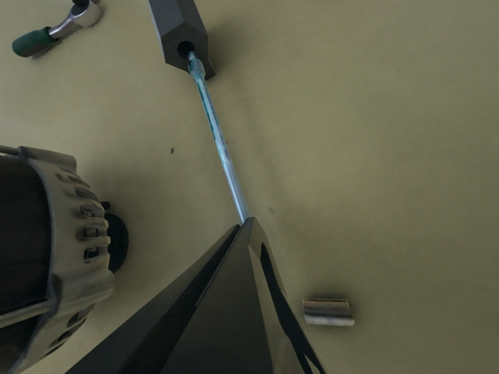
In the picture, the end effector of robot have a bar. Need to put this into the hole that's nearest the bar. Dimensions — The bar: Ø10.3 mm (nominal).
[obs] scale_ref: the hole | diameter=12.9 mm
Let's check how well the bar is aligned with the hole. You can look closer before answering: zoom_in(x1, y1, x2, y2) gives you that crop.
zoom_in(140, 30, 240, 130)
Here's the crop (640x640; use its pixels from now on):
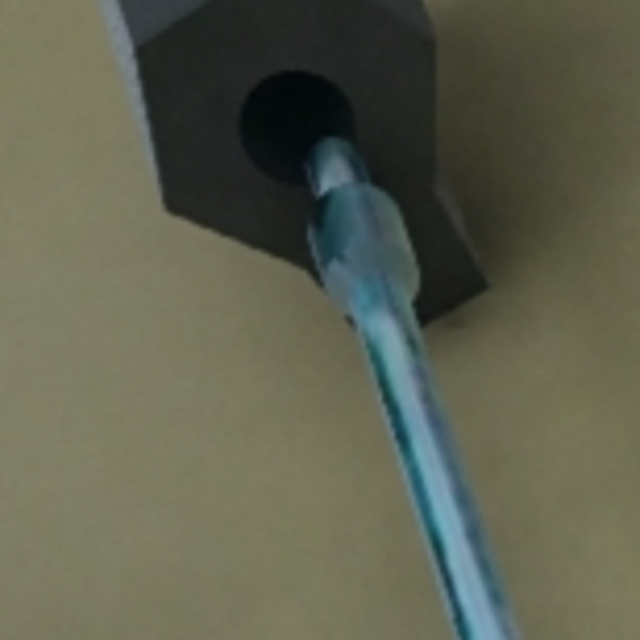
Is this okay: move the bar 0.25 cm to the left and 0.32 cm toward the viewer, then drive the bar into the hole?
Yes. It's already straight, so go ahead.
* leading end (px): (332, 158)
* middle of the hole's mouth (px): (299, 130)
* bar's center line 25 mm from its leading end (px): (389, 332)
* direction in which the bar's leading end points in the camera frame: [-0.32, -0.92, 0.24]
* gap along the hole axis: 0.12 cm
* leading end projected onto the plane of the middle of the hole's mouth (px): (329, 151)
